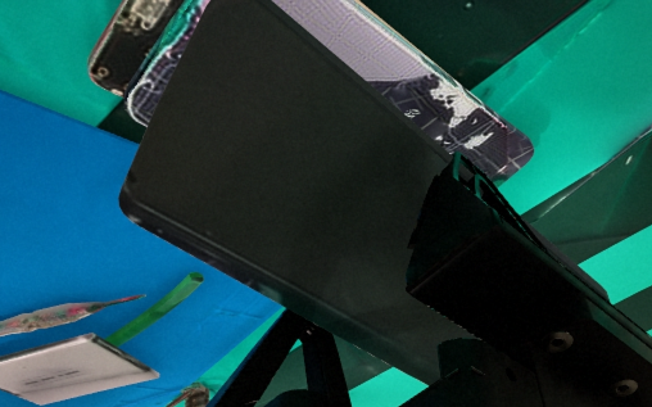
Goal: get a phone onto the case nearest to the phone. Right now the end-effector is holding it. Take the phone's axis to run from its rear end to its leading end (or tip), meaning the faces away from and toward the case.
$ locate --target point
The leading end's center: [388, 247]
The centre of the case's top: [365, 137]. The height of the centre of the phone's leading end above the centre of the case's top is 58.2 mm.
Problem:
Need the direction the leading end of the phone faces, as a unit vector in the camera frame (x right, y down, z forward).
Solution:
[0.00, -0.67, 0.75]
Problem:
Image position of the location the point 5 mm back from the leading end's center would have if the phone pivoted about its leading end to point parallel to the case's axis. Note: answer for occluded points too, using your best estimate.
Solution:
[392, 259]
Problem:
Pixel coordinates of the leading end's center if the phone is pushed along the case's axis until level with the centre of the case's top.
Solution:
[354, 121]
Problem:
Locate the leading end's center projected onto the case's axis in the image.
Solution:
[400, 260]
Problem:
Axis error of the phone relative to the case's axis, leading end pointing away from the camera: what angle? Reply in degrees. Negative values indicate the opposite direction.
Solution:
16
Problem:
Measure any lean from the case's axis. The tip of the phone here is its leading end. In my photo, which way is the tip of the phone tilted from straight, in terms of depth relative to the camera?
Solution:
Away from the camera
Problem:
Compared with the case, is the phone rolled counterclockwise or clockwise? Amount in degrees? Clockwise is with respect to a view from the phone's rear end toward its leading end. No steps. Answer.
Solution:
1° counterclockwise
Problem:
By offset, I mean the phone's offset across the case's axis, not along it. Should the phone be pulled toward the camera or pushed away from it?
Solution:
pushed
